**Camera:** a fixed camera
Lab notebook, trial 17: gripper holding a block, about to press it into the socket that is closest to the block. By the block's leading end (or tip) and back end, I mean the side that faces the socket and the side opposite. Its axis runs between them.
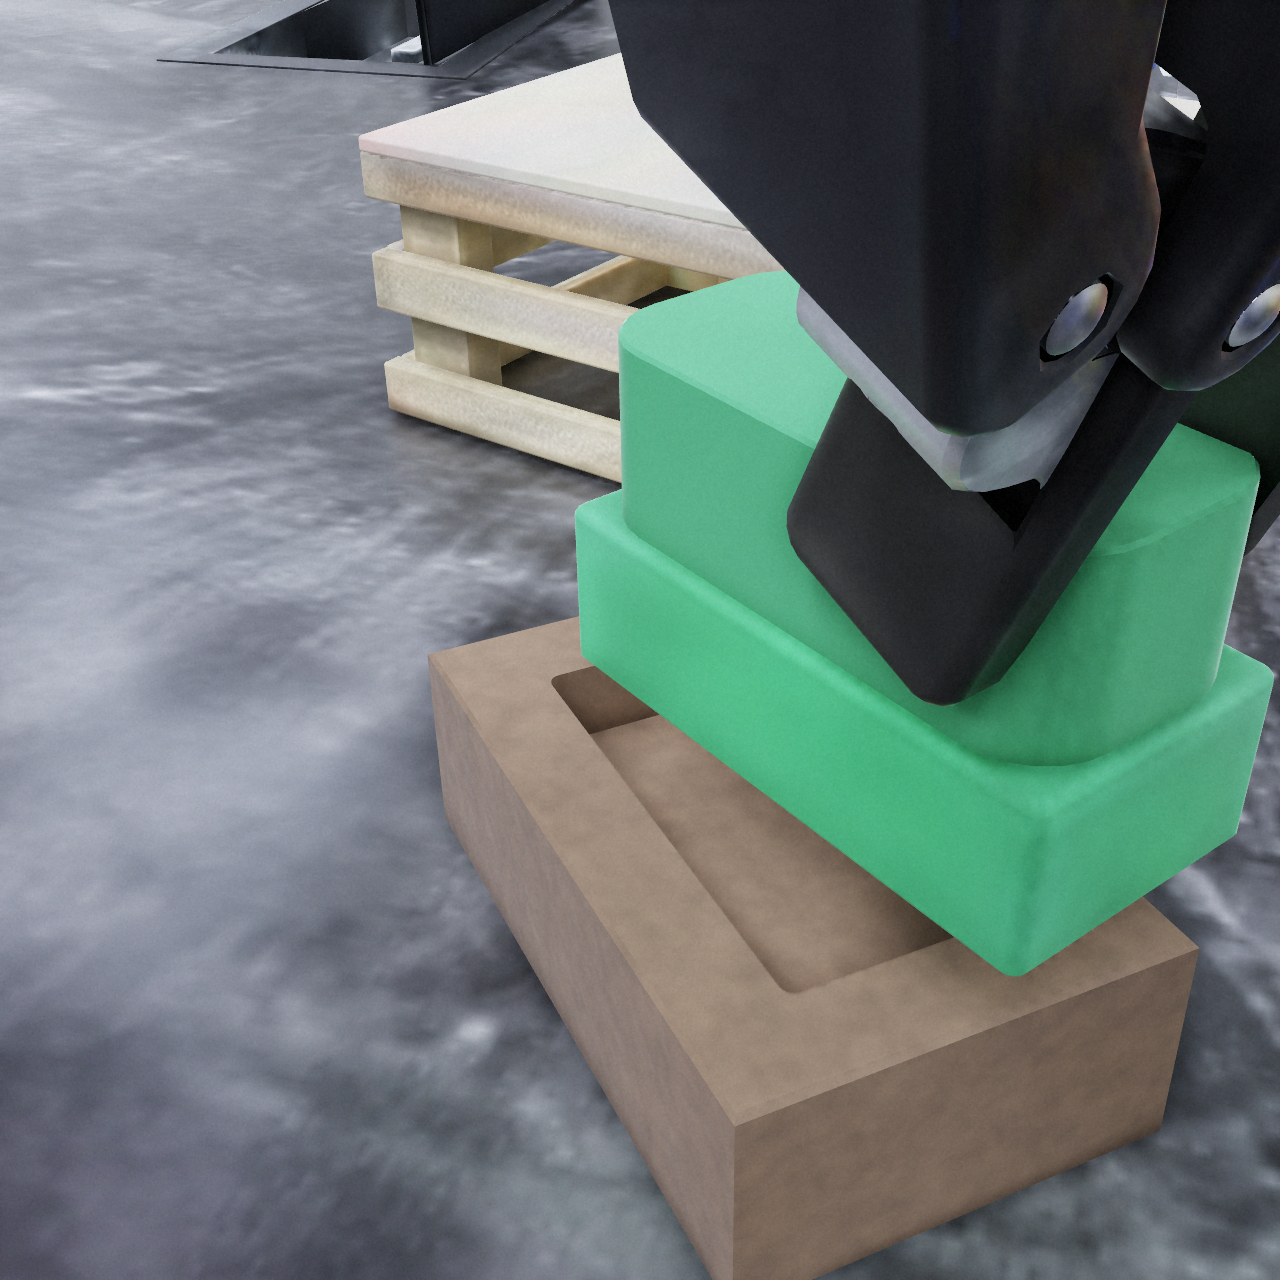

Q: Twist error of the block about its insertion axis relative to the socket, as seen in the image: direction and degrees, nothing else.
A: counterclockwise 13°

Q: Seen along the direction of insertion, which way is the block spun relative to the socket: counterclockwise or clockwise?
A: It's spun counterclockwise.

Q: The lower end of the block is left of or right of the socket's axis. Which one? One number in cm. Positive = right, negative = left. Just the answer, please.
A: +1.1

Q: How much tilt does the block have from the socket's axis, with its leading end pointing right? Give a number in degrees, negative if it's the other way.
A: -1

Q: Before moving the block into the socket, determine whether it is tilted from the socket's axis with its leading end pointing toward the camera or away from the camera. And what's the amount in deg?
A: Away, 1 degree

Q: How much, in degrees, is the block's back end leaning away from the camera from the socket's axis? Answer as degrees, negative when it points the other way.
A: -1

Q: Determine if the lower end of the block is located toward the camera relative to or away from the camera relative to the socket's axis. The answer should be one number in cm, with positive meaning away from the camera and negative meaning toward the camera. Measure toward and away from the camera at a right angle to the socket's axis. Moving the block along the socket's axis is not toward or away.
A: -1.8

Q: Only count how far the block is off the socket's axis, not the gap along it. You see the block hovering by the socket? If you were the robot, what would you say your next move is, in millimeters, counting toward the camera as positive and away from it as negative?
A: -18 mm
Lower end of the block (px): (882, 734)
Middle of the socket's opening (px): (775, 778)
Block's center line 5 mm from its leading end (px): (885, 694)
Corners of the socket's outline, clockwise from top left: (546, 678), (766, 619), (1054, 901), (786, 997)
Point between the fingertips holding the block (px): (1019, 556)
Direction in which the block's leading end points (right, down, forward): [0.02, 0.83, 0.55]
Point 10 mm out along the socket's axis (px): (777, 708)
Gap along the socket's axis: 2.0 cm
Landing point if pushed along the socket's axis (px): (871, 885)
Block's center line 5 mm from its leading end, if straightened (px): (884, 693)
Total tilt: 2 degrees
